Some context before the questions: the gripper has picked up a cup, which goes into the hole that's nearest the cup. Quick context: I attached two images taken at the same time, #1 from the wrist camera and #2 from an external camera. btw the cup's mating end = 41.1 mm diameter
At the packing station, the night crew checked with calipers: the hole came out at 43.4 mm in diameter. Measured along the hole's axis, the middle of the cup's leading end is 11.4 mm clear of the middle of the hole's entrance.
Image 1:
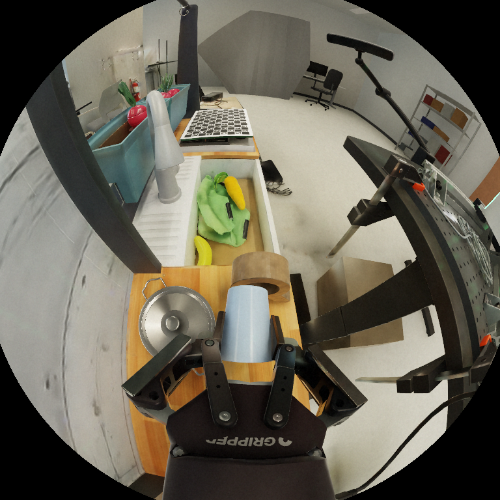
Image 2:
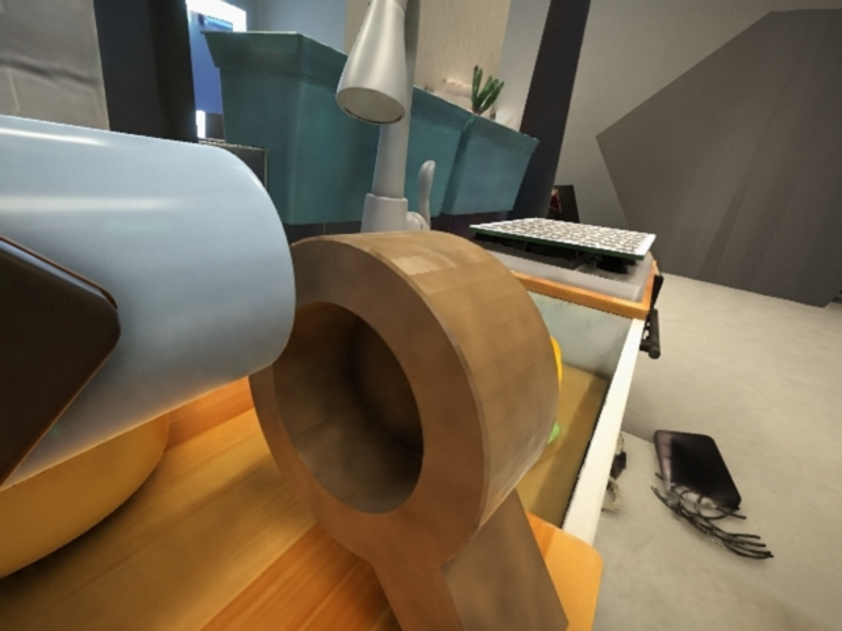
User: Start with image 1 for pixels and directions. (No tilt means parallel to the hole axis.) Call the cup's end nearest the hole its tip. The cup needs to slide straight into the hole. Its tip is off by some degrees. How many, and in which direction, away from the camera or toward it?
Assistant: 3 degrees, toward the camera.

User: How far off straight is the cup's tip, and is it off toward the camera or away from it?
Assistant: 3°, toward the camera

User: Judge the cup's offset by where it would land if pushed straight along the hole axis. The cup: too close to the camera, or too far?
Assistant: Too close

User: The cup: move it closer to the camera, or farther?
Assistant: Farther
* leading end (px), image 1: [247, 290]
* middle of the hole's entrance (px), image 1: [260, 289]
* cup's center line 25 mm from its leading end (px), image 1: [247, 316]
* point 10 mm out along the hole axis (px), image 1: [260, 298]
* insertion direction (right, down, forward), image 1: [0.03, -0.85, 0.53]
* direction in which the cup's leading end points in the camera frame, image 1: [0.02, -0.87, 0.49]
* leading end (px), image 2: [233, 264]
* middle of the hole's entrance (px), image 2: [336, 409]
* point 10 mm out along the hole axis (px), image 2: [293, 430]
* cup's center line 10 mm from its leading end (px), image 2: [171, 273]
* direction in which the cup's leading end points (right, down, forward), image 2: [0.61, -0.24, 0.75]
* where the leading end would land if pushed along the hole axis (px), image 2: [289, 258]
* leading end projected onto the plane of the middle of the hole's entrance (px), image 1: [248, 279]

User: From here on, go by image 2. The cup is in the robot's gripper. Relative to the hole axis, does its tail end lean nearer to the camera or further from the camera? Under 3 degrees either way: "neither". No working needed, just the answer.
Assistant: neither

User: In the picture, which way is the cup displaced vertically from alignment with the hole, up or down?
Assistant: Up
